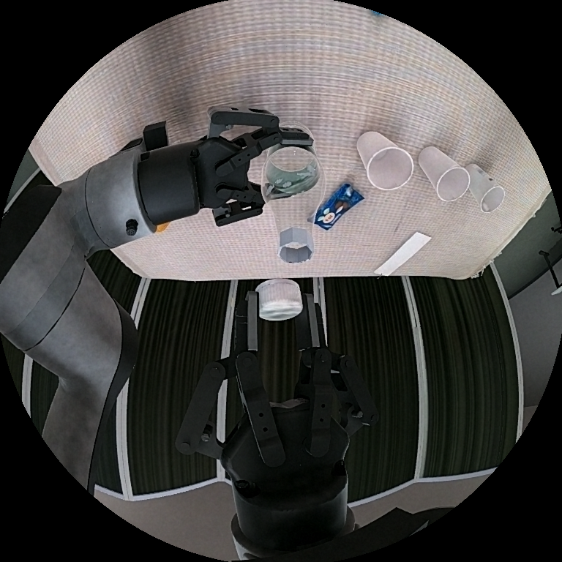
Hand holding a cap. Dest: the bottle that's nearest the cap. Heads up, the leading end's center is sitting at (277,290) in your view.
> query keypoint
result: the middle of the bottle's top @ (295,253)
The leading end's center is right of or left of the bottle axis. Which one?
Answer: Left
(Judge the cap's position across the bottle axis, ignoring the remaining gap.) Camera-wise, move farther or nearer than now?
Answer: Nearer
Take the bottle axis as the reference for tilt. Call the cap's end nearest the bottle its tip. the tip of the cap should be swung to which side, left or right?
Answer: right
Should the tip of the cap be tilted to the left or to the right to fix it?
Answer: The tip should be tilted to the right.
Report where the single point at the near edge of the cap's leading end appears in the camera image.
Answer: (276,278)
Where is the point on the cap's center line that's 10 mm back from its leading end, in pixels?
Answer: (278,303)
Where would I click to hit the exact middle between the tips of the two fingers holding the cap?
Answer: (278,305)
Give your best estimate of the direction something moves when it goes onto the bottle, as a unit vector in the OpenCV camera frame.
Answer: [0.02, -0.88, 0.48]
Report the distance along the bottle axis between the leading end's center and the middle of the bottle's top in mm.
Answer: 22 mm
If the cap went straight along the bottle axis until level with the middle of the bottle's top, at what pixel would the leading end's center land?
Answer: (278,264)
